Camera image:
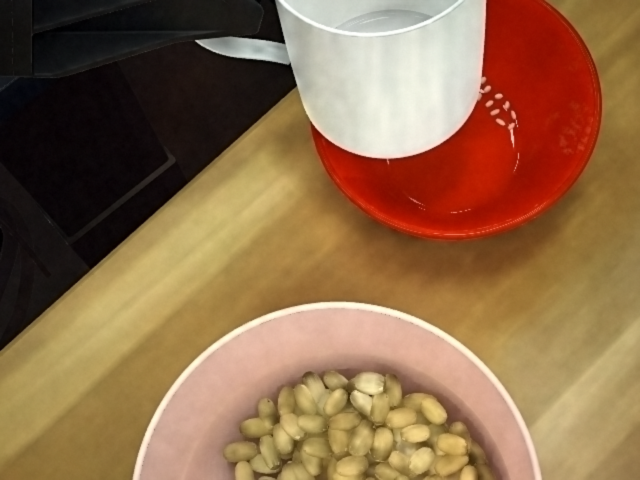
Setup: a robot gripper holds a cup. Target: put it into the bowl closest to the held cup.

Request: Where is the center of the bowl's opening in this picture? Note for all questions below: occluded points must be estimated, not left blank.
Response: (452, 101)
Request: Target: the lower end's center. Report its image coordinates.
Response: (390, 85)
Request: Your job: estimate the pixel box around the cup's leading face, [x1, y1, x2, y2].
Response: [304, 15, 477, 160]
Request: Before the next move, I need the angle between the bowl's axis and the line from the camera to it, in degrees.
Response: 27.5
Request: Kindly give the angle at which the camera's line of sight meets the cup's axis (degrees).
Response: 34.3
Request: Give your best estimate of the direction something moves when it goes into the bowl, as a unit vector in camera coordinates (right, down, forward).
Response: [0.11, 0.35, 0.93]
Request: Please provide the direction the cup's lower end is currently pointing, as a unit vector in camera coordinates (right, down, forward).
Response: [0.11, 0.44, 0.89]
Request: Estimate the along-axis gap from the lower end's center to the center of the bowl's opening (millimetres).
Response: 7.5
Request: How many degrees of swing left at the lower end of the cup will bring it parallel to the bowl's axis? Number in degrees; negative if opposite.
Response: 0.5
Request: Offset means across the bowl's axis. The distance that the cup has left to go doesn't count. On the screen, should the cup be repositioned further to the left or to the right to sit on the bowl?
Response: It should be repositioned further to the right.
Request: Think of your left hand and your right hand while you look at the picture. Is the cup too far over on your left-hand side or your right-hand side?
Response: It's too far over on the left-hand side.
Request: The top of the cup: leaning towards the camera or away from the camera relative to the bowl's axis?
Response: Away
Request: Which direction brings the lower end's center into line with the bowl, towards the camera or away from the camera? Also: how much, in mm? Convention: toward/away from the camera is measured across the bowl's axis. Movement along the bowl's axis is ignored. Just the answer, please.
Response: 4.3 mm towards
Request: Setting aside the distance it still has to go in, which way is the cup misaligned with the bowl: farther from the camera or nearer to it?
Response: Farther
